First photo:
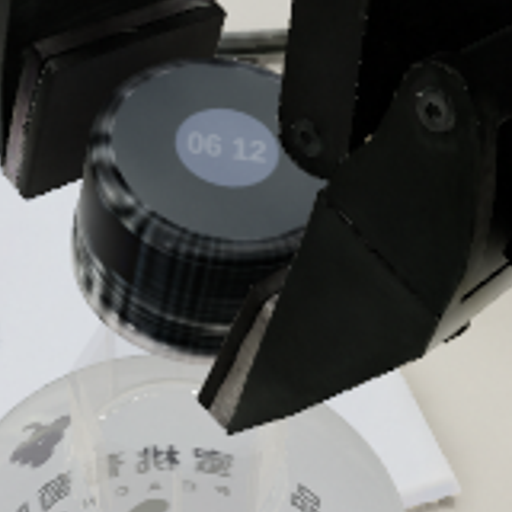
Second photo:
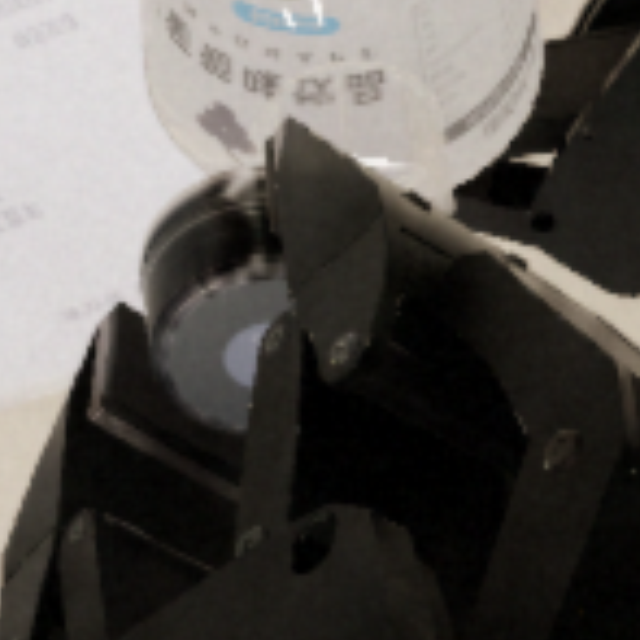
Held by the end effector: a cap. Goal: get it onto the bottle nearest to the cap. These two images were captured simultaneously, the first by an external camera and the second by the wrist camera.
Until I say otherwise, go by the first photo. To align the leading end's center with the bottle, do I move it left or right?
Left

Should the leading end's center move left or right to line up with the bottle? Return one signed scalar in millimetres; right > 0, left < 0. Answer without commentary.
-2

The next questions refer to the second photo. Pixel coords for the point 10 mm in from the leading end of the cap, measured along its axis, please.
[263, 305]

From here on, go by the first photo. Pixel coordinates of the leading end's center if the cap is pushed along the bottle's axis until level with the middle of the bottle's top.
[199, 291]

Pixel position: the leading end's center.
[201, 258]

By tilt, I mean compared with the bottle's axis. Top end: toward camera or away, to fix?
away

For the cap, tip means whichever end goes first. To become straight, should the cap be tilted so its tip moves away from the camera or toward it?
It should be tilted so its tip moves toward the camera.

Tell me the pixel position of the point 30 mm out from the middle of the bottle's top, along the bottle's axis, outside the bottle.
[182, 202]

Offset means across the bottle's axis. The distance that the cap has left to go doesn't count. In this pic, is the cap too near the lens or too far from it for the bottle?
Too far

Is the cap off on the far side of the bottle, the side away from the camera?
Yes

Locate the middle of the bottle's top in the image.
[179, 382]

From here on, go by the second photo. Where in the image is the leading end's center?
[257, 258]

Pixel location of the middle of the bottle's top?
[360, 223]

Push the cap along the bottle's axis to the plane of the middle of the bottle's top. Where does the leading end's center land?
[256, 226]

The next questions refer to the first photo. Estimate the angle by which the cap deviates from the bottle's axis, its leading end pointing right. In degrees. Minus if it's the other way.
-6

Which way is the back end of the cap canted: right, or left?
It's canted right.

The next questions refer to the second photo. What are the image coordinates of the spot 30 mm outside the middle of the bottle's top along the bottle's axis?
[375, 388]
